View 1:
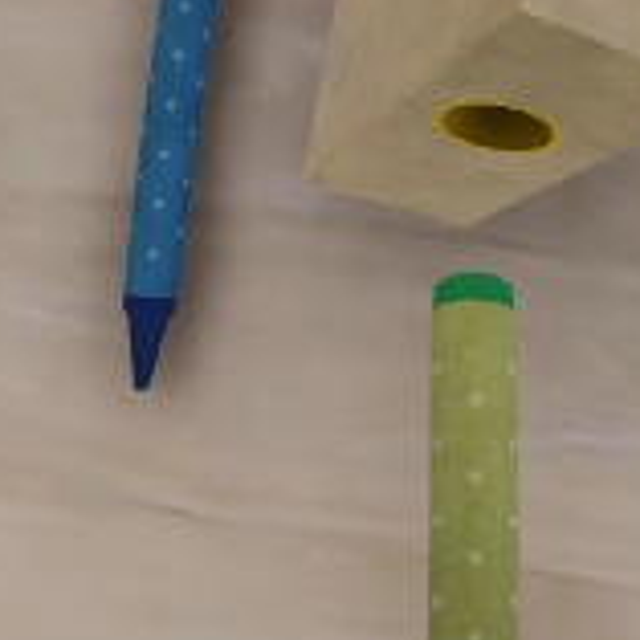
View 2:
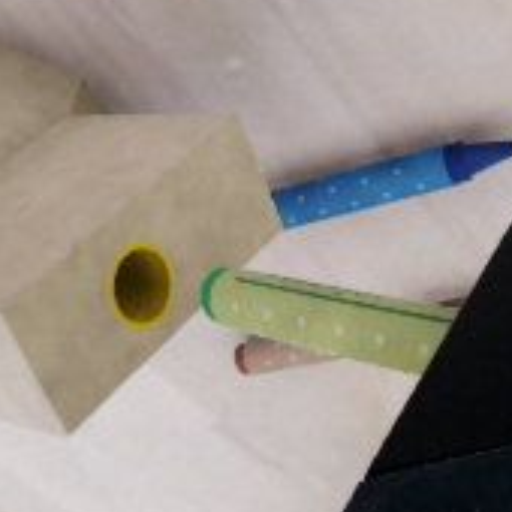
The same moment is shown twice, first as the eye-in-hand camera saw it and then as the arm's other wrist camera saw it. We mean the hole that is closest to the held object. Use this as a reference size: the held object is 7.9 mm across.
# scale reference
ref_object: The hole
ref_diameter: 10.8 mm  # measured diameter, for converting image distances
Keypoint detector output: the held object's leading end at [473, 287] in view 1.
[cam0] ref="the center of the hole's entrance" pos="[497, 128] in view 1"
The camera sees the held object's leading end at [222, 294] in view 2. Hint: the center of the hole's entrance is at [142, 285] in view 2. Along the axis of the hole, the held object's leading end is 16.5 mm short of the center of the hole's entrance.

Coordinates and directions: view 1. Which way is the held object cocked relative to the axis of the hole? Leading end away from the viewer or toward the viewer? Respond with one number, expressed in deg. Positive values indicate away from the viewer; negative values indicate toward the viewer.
8

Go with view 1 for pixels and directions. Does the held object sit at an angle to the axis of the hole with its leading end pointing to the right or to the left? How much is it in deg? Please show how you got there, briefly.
Leading end at [473, 287]
30 mm back along its center line: [473, 605]
If it were straight, that would be at [423, 604]
The difference has a component of 49.3 px to the right
At about 11.26 px/mm, that's 49.3 / 11.26 = 4.4 mm
Its tail end leans asin(4.4 / 30) = 8° that way, so its leading end points to the left
Answer: Left, 8 degrees
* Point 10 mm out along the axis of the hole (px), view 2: [189, 291]
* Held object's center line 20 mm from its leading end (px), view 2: [313, 315]
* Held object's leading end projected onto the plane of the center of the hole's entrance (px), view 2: [142, 285]
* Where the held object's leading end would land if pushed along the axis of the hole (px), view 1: [497, 128]

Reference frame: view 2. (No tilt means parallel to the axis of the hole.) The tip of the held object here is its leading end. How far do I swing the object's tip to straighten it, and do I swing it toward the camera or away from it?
11°, toward the camera

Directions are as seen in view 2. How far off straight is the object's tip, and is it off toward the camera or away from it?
11°, away from the camera
